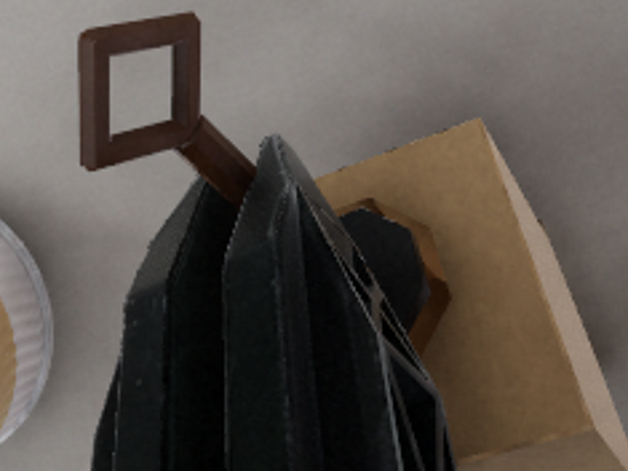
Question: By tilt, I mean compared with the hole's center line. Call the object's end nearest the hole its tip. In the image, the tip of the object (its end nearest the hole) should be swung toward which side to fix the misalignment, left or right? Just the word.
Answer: left

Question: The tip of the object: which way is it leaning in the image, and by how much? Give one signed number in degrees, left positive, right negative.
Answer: -5°

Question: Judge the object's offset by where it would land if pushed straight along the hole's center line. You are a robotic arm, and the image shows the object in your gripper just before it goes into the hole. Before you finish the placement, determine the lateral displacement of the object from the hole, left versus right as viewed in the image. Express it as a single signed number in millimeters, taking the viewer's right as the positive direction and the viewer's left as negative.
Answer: +1.4 mm

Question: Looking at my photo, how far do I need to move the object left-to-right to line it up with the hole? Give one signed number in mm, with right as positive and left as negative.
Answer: -1.4 mm

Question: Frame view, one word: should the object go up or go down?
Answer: up

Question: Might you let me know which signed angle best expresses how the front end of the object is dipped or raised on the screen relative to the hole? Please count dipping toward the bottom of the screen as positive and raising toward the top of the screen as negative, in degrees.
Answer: +6°

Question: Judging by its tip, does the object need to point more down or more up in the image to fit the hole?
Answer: up
